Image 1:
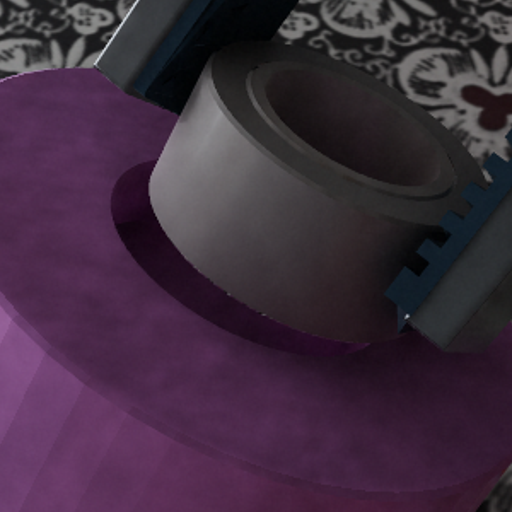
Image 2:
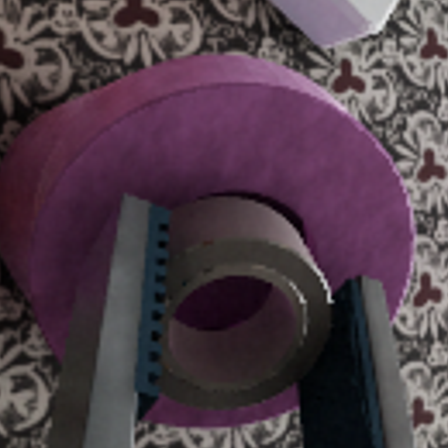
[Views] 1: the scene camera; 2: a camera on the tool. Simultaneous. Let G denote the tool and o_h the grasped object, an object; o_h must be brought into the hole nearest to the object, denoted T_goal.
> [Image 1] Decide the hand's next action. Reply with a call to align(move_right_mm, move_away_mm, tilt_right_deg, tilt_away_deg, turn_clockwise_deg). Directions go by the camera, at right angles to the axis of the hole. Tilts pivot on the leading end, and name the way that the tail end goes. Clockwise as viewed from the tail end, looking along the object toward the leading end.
align(-3.6, 1.2, 0, 0, 0)
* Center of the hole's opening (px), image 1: (250, 251)
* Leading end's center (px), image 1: (287, 242)
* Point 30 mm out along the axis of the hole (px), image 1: (354, 65)
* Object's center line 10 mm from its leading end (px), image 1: (321, 181)
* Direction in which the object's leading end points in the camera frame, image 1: [-0.41, 0.78, 0.47]
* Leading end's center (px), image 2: (216, 282)
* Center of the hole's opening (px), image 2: (229, 276)
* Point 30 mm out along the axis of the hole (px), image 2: (257, 355)
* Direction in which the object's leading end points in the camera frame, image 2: [-0.18, -0.32, 0.93]
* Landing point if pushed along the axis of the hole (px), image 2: (213, 272)
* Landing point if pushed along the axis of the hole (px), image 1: (272, 268)
